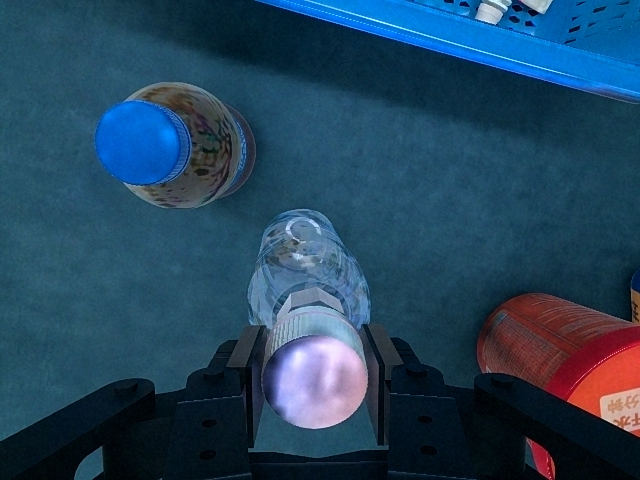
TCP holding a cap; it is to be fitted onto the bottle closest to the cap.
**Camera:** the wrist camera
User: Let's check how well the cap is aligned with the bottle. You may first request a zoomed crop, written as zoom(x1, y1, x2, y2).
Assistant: zoom(240, 280, 380, 420)
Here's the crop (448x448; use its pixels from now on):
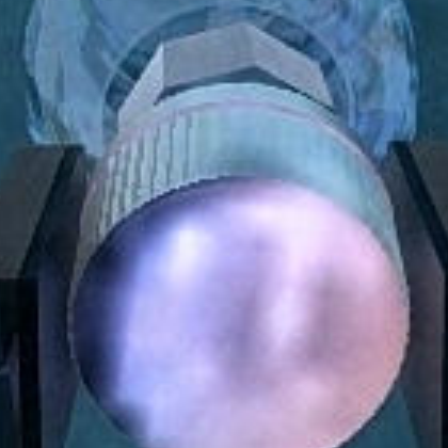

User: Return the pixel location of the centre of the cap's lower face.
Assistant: (237, 226)

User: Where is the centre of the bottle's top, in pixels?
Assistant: (236, 181)

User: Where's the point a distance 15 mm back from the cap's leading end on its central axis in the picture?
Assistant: (238, 302)

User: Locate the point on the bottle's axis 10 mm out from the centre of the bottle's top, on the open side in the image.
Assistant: (241, 219)

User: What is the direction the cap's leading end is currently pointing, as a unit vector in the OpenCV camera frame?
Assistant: [-0.02, -0.24, 0.97]

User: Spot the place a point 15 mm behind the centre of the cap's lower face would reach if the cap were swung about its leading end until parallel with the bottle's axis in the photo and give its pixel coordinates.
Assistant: (247, 294)

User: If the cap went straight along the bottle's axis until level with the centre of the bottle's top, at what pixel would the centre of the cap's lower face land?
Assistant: (232, 188)

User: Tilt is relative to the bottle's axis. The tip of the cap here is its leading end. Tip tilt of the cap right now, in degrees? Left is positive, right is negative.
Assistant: -3°

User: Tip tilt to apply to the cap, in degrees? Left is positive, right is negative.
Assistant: +3°
